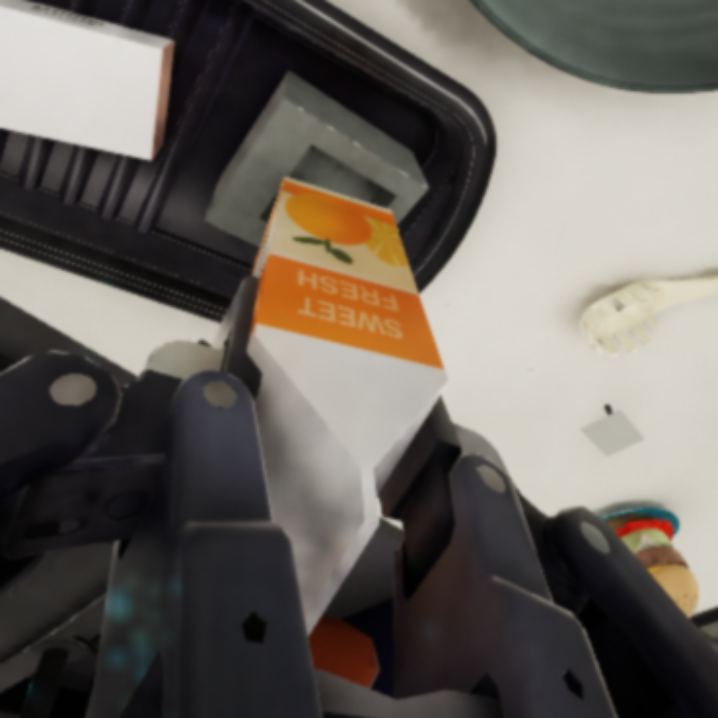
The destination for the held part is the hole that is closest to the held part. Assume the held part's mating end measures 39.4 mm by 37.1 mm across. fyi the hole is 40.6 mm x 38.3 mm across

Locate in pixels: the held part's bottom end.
(321, 237)
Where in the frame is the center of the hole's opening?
(328, 207)
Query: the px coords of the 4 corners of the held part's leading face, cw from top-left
(284, 175), (392, 210), (354, 292), (253, 264)
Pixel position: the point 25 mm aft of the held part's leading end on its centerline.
(321, 279)
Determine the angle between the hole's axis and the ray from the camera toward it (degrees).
32
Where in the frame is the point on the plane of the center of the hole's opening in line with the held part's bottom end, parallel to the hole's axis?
(320, 208)
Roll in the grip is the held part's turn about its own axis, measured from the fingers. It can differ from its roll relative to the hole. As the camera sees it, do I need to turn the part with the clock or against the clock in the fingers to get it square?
with
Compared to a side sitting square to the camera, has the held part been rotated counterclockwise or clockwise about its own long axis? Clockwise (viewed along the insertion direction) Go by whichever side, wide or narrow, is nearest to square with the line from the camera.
clockwise
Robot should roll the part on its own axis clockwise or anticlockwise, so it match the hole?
clockwise
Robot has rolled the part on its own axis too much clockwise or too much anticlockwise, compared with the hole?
anticlockwise
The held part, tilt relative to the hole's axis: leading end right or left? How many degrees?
1° right
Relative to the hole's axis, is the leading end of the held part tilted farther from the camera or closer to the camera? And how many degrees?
5° farther
